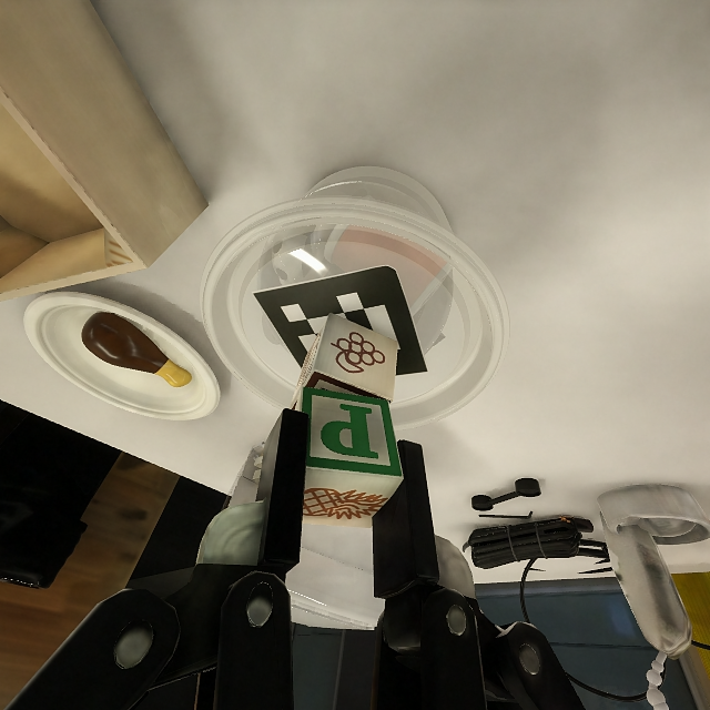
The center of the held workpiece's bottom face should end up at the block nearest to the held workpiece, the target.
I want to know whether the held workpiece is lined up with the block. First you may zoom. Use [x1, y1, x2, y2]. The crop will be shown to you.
[260, 330, 460, 530]
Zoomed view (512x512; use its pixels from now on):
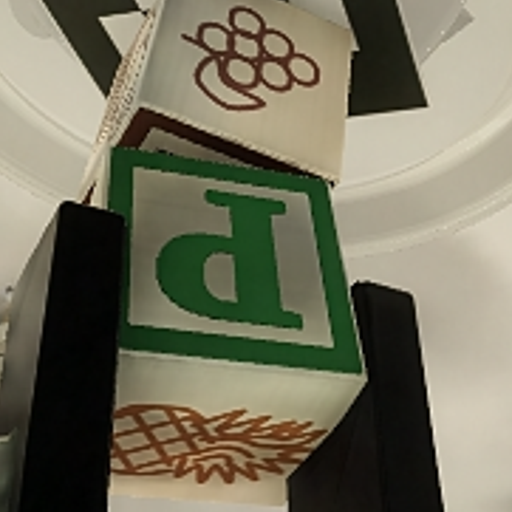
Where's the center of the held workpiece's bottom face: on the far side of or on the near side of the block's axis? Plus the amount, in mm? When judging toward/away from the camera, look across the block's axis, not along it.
Far side, 0.3 mm
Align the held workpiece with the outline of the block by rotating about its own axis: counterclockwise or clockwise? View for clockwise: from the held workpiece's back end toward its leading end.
Clockwise
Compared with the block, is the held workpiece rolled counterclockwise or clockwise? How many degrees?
Counterclockwise, 8°
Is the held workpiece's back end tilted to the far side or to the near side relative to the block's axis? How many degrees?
Near side, 10°
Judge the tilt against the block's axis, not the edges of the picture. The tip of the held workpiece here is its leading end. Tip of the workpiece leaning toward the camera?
No
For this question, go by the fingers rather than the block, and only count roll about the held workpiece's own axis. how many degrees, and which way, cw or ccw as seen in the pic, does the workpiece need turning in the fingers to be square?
9° cw
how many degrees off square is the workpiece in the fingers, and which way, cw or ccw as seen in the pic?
9° ccw
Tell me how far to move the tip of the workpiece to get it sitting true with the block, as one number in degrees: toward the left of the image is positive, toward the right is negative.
-11°
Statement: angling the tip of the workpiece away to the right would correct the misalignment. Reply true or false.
true
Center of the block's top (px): [199, 198]
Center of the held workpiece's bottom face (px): [192, 233]
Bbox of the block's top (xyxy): [70, 101, 344, 277]
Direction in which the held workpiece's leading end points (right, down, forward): [-0.07, -0.63, 0.77]
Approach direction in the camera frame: [0.14, -0.72, 0.68]
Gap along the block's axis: 5.6 mm
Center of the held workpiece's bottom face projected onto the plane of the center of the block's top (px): [199, 199]
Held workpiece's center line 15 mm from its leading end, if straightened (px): [171, 335]
